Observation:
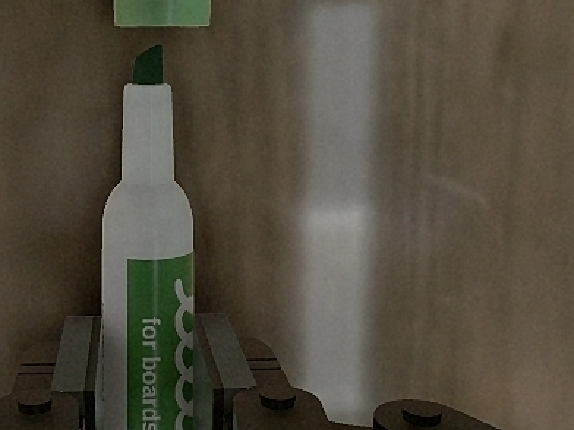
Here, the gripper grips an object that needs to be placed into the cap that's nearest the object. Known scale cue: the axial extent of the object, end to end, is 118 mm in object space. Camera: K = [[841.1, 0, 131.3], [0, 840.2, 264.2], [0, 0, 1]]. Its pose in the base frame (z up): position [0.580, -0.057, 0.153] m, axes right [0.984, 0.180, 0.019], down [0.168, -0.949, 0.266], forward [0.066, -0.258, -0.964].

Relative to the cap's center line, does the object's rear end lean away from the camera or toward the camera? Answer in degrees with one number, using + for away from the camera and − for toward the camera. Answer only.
-1
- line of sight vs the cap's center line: 89°
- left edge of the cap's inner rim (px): [132, 26]
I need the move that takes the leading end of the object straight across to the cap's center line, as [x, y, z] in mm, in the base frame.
[1.5, 0.3, 0.3]
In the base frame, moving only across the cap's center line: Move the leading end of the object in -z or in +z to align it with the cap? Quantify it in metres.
Can't tell exactly from this view: probably between 0.0070 m -z and 0.0120 m +z. I'd look again from closer, or from another side.
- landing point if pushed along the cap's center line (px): [152, 26]
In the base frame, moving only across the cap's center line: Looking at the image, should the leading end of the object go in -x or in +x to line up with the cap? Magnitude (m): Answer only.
+x, 0.0015 m
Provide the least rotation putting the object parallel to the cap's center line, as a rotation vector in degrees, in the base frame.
[1, 0, 0]
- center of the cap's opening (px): [162, 26]
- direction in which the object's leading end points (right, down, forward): [-0.01, -0.97, -0.25]
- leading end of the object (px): [152, 44]
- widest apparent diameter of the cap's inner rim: 58 px
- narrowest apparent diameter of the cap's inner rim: 1 px
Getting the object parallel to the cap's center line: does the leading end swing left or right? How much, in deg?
0°
